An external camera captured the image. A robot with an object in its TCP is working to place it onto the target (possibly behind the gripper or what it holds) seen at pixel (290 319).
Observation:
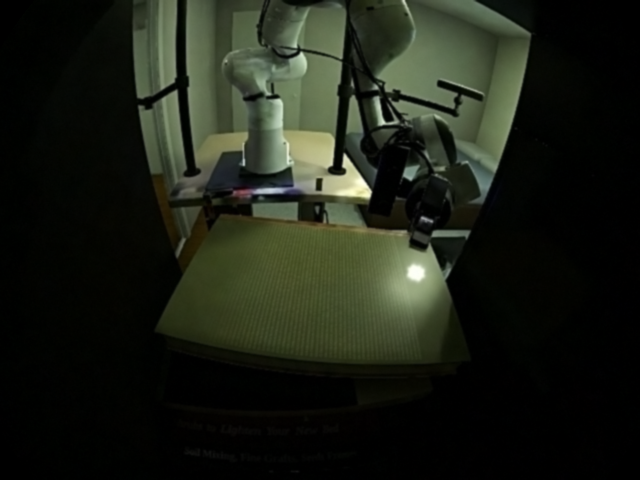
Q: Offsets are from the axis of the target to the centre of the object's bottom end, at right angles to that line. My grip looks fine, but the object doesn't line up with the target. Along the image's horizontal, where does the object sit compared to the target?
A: To the right of it.
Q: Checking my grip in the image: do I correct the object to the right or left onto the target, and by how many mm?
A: Left, 24.5 mm
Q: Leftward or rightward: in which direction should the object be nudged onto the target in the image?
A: Leftward
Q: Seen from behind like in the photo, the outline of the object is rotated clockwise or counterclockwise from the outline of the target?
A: clockwise
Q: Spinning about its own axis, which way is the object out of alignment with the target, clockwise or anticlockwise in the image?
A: It's out clockwise.
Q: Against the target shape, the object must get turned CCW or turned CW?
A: CCW
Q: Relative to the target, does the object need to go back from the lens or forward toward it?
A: Forward toward the lens, 19.1 mm.
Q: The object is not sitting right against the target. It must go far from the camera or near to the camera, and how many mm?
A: Near to the camera, by 19.1 mm.
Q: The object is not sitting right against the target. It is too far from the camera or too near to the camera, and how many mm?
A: Too far from the camera, by 19.1 mm.
